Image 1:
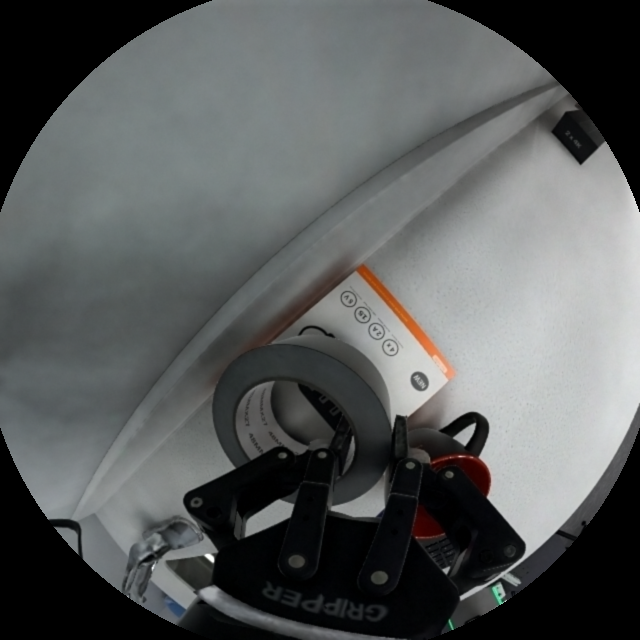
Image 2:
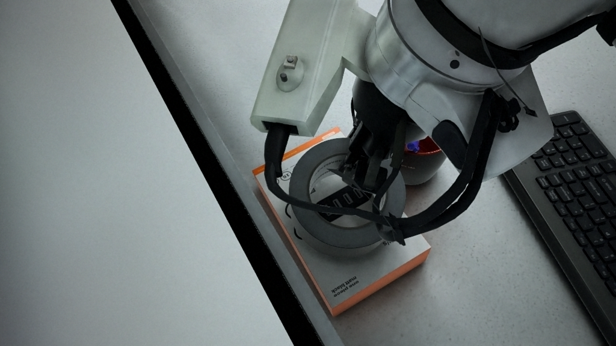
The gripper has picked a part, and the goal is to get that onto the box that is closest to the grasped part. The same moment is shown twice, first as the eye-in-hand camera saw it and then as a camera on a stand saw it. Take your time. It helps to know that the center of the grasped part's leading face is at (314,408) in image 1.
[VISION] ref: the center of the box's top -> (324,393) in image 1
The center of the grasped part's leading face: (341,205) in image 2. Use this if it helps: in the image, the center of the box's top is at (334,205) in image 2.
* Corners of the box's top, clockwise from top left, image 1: (209,396), (363,262), (456,373), (288,494)
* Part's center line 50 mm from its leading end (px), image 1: (290,439)
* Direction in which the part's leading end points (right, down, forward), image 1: [0.26, -0.05, 0.96]
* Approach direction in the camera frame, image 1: [0.16, 0.10, 0.98]
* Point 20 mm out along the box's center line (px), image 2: (334,198)
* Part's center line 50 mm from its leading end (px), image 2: (347,189)
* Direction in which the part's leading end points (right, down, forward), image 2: [-0.03, 0.39, 0.92]
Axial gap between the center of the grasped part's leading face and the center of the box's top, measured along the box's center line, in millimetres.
Can't tell exactly from this far: probably 0 to 20 mm. A closer look would settle it.
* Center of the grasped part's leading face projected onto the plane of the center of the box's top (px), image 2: (342,211)
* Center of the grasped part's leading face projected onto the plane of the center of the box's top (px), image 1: (317,403)
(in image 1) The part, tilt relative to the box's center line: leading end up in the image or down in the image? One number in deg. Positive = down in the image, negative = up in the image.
-8
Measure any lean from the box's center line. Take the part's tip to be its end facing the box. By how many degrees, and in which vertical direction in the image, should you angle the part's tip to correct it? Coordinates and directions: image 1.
8° down
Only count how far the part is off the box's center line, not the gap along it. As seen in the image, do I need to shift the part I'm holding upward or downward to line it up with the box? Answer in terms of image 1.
upward
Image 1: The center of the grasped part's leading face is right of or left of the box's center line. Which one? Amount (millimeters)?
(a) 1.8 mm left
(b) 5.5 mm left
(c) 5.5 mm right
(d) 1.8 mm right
b
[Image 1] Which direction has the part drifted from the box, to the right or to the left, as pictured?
It has drifted to the left.
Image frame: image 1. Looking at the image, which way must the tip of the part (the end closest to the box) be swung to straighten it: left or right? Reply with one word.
left
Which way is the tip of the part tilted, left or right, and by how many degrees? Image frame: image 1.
Right, 6 degrees
